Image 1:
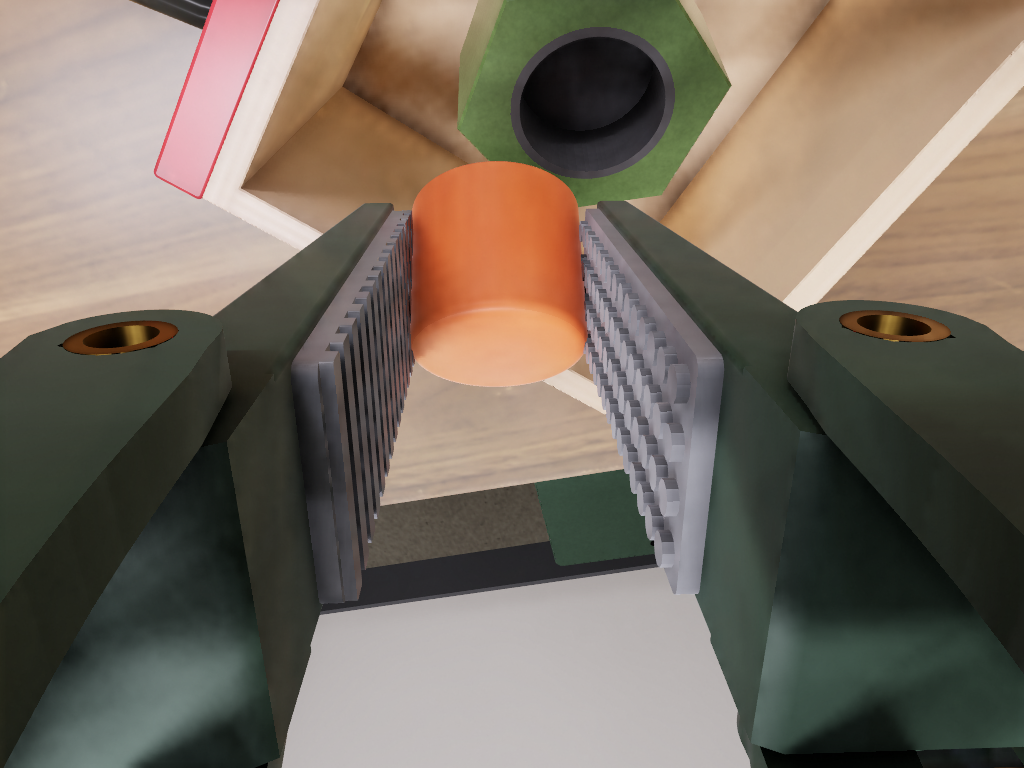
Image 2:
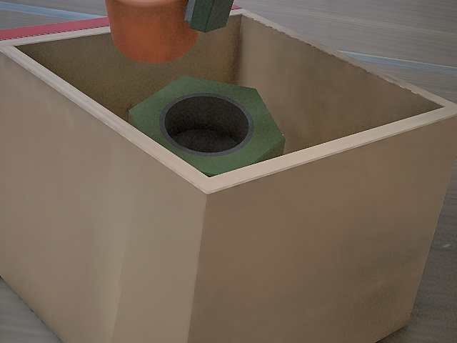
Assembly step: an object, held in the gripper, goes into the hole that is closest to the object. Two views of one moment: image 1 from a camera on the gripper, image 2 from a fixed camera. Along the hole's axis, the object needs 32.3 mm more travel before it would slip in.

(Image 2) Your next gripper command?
Swing the object's tail end 5° to the right and 15° further from the camera, pivoting on its leading end. Move the object 18.1 mm to the right and 6.0 mm nearer to the camera. Then push it straight in.
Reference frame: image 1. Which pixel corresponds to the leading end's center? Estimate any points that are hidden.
[495, 216]
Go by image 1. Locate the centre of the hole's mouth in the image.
[592, 109]
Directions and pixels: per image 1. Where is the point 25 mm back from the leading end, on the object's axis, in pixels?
[498, 351]
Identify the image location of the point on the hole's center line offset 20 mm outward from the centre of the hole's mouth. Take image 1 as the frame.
[602, 169]
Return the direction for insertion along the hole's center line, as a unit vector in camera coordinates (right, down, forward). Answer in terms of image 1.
[-0.03, -0.77, 0.64]
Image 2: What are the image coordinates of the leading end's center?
[155, 28]
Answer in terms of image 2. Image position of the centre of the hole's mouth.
[206, 123]
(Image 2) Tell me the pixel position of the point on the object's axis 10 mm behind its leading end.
[152, 5]
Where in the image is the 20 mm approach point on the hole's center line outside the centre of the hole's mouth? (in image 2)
[211, 75]
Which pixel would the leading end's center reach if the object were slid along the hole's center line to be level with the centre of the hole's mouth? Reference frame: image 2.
[153, 107]
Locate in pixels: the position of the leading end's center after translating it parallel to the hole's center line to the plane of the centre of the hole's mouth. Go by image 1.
[493, 111]
